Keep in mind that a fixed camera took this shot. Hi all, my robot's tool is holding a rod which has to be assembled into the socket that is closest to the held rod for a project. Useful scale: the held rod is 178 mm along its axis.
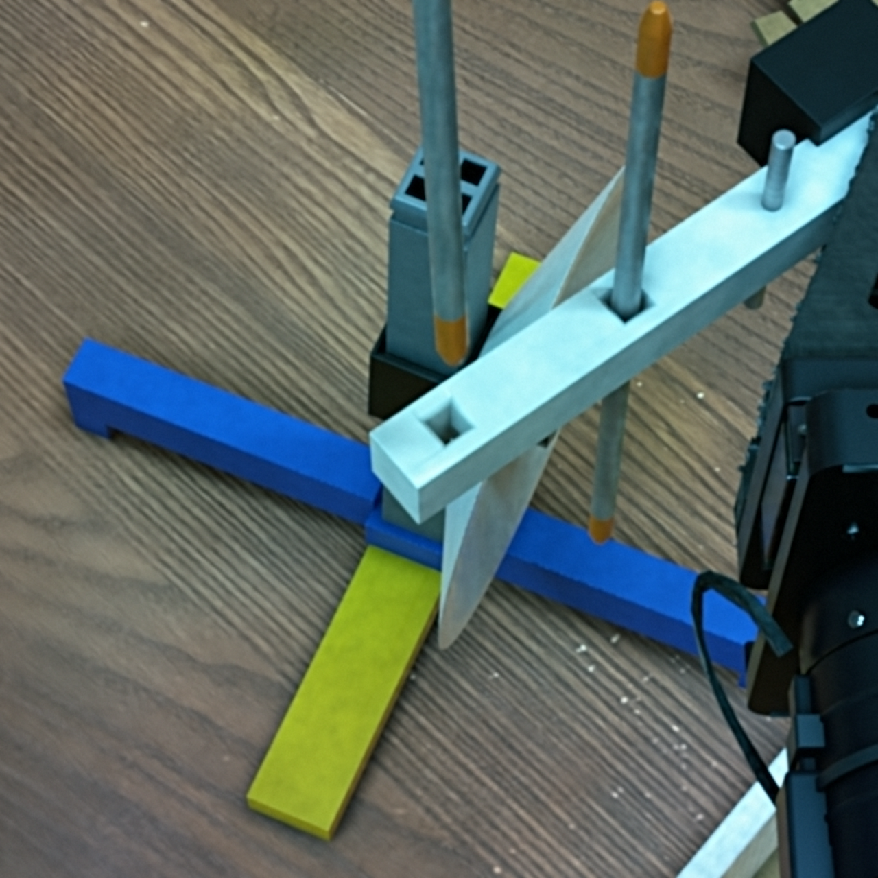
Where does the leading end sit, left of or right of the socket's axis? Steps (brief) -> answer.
Leading end at [453, 360], socket at [448, 422]
Gap along the axis ≈ 28.0 mm
Pushed straight in, it lands at [453, 438]
Its miss has a component of 4.9 px right
Scale that way ≈ 5.8 px/mm
Offset = 4.9 / 5.8 = 0.8 mm
Final answer: right
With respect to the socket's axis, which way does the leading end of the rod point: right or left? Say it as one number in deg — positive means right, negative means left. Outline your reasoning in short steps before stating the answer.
Leading end at [453, 360]
50 mm back along its center line: [441, 158]
If it were straight, that would be at [454, 192]
The difference has a component of 12.8 px left
At about 6.93 px/mm, that's 12.8 / 6.93 = 1.8 mm
Its back end leans asin(1.8 / 50) = 2° that way, so its leading end points right
Final answer: 2
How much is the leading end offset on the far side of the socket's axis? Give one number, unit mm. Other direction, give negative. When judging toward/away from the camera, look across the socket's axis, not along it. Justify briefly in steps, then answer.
Leading end at [453, 360], socket at [448, 422]
Gap along the axis ≈ 28.0 mm
Pushed straight in, it lands at [453, 438]
Its miss has a component of 16.1 px towards the camera
Scale that way ≈ 5.16 px/mm
Offset = 16.1 / 5.16 = 3.1 mm
Final answer: -3.1
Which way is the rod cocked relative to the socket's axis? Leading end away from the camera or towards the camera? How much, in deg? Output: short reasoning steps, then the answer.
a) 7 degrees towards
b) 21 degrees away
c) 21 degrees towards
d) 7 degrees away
If it were straight, the rod would be seen about 29° from end-on
It's seen about 36° from end-on
Its back end leans 36 - 29 = 7° away from the camera, so its leading end points towards the camera
Final answer: a
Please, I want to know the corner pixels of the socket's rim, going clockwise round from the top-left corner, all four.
[422, 420], [451, 400], [473, 425], [444, 445]
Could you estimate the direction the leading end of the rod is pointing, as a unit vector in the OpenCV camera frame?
[0.04, 0.56, 0.83]
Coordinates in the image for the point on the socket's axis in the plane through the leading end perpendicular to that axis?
[448, 343]
